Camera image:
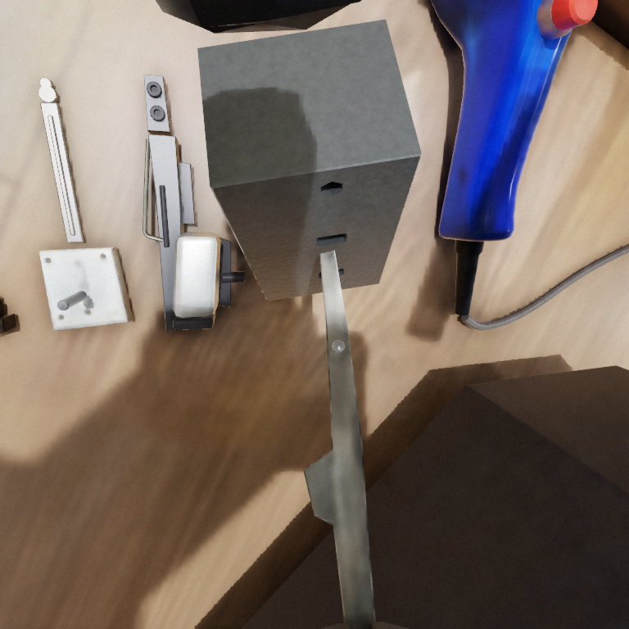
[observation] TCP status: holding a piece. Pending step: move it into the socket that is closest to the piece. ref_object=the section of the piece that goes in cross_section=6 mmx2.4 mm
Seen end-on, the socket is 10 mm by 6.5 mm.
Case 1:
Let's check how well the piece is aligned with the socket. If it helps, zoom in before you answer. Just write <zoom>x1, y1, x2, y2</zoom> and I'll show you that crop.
<zoom>270, 210, 400, 340</zoom>
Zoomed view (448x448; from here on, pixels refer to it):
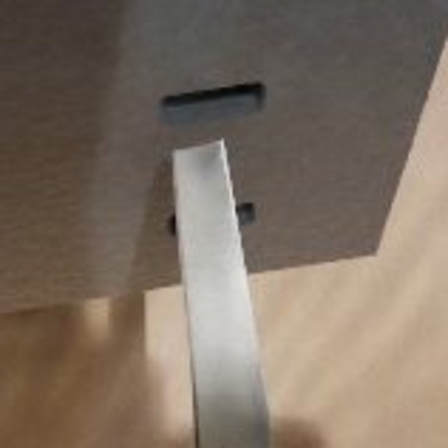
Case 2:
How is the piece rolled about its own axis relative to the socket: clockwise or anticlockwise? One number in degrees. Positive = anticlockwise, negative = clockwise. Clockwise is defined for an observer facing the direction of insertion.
2
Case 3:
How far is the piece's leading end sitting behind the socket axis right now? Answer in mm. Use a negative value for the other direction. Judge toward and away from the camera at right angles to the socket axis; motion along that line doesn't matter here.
0
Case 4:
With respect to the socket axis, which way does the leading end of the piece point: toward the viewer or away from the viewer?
Away
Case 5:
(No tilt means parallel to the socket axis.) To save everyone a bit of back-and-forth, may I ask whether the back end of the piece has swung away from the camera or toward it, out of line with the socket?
Toward
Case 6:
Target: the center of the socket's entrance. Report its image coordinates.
(212, 105)
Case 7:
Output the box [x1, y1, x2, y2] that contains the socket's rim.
[158, 80, 266, 128]
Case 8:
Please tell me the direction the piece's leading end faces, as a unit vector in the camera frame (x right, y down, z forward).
[-0.07, -0.91, 0.40]
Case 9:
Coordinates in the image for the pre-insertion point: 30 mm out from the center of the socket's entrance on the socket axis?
(267, 410)
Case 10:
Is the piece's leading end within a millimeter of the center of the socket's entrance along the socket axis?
No
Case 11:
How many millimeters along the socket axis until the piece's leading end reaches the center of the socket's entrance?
4 mm
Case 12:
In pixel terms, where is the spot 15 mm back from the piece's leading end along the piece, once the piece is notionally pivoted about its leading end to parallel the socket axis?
(224, 296)
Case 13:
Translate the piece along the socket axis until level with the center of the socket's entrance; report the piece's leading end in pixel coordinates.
(191, 109)
